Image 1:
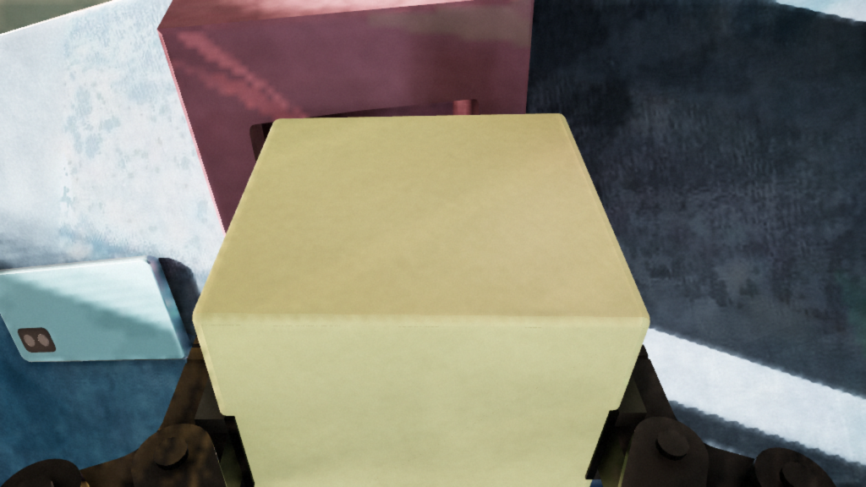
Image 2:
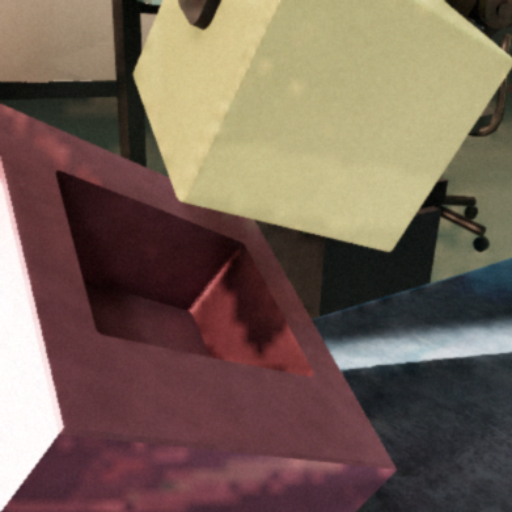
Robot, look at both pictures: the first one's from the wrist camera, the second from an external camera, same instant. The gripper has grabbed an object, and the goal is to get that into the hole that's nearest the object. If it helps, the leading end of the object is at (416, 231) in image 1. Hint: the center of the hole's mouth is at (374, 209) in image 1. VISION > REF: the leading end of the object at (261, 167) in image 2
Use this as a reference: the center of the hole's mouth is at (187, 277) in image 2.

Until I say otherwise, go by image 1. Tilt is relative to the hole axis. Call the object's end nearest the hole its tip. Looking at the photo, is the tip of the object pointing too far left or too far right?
It's pointing too far right.
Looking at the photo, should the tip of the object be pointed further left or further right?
It should be pointed further left.
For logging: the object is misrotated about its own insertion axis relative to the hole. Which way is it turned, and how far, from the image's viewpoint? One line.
clockwise 3 degrees
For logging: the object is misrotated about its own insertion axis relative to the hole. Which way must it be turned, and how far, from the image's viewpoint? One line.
counterclockwise 3 degrees
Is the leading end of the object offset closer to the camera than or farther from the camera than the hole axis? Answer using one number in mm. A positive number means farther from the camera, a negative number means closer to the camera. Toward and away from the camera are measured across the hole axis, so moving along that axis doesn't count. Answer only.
-15
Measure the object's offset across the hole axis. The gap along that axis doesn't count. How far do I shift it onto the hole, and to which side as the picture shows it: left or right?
11 mm to the left
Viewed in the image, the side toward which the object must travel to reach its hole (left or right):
Left
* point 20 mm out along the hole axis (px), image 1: (382, 243)
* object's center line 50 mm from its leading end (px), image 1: (420, 370)
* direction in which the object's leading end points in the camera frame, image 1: [-0.04, -0.62, 0.79]
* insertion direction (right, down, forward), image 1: [-0.21, -0.60, 0.77]
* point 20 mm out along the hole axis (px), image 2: (223, 229)
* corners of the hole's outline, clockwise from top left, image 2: (46, 164), (243, 242), (319, 383), (97, 333)
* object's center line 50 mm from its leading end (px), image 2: (337, 23)
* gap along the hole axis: 38 mm
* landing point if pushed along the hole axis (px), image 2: (196, 254)
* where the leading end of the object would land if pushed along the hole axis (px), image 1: (395, 166)
